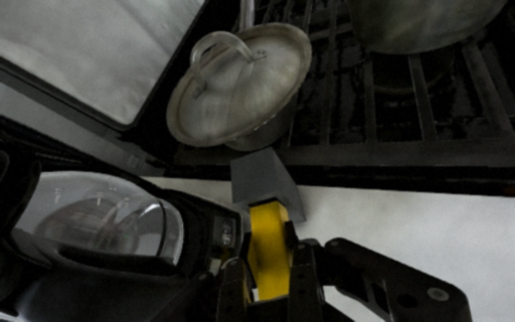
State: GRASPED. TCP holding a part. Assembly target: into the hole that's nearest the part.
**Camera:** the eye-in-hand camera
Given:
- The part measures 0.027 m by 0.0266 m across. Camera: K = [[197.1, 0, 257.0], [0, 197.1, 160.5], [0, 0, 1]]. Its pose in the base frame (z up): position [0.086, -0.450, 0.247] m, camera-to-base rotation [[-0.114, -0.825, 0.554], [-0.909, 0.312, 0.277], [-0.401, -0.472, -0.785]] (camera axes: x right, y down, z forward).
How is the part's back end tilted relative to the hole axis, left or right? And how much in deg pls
0 degrees
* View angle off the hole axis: 69 degrees
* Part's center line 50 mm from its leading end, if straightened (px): [278, 270]
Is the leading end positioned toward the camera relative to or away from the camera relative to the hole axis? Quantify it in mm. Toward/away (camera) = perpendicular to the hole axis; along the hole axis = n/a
Can't tell exactly from this view: somewhere between 3.0 mm toward and 8.0 mm away. I'd look again from closer, or from another side.
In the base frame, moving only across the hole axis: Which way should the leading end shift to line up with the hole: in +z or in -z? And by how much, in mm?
+z, 2.3 mm
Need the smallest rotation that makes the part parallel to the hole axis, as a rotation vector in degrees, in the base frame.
[0, 0, 0]
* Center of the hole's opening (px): [266, 205]
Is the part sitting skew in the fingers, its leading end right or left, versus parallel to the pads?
Right
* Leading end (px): [268, 208]
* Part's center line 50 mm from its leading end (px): [278, 270]
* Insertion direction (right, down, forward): [-0.11, -0.82, 0.55]
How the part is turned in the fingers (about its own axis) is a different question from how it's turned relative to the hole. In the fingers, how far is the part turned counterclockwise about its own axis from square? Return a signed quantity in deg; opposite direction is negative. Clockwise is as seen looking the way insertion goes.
11
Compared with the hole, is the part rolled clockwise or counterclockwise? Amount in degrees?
0 degrees
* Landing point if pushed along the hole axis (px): [268, 206]
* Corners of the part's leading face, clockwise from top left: [249, 207], [277, 200], [286, 209], [261, 215]
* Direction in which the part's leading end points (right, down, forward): [-0.12, -0.83, 0.55]
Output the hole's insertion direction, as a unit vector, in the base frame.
[1.00, 0.00, 0.00]
